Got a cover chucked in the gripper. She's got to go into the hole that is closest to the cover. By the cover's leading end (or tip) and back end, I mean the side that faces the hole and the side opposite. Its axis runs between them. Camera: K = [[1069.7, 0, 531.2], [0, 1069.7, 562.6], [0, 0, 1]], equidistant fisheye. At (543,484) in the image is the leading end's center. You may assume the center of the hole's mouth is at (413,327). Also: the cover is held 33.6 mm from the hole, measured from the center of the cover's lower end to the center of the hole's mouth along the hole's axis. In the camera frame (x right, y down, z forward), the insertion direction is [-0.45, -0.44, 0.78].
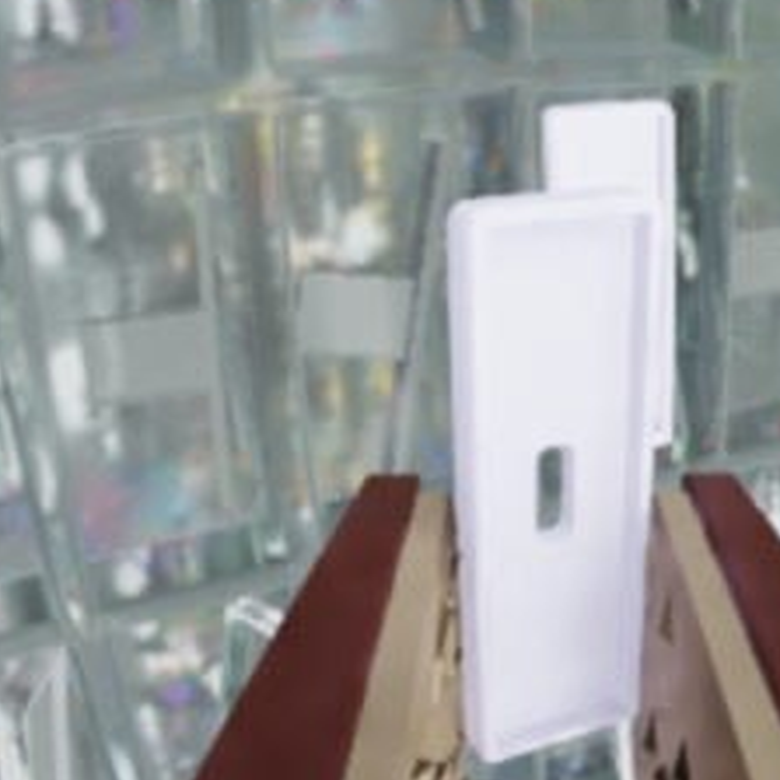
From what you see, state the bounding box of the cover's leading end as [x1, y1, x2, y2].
[442, 183, 636, 741]
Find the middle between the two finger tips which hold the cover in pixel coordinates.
(550,642)
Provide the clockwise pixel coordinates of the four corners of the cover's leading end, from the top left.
(442,200), (636,183), (616,694), (463,741)
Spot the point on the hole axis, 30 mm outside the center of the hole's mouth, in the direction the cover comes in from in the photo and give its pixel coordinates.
(577,445)
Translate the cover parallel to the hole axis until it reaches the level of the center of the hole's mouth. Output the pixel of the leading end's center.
(366,338)
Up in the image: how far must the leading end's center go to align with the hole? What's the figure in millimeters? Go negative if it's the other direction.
0
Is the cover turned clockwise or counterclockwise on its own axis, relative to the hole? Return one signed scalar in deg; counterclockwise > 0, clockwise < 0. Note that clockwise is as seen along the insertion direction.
-1
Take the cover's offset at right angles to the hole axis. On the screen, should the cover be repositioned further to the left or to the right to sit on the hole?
It should be repositioned further to the right.
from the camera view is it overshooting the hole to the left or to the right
to the left
